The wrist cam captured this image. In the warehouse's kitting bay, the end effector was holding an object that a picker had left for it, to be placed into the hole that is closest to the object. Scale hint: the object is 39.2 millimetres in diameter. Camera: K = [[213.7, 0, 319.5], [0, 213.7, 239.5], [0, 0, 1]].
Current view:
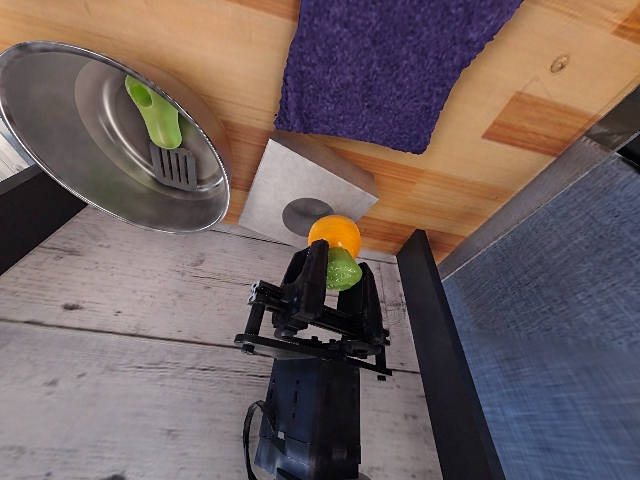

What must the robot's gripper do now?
Tilt the object's rear end 4 degrees to the left and 5 degrees away from the viewer, pivoting on its leading end. Shift the object 20 mm to the left and 3 mm toward the viewer. Then push it straight in.
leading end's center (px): (333,232)
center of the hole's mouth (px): (308,219)
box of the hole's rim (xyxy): [282, 197, 335, 237]
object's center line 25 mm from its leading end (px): (335,255)
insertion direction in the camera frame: [0.06, -0.74, 0.67]
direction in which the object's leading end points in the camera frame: [-0.03, -0.68, 0.73]
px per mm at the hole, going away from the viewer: 0.9
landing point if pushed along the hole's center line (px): (333,223)
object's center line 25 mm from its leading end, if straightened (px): (332,257)
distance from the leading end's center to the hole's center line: 21 mm
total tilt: 7 degrees
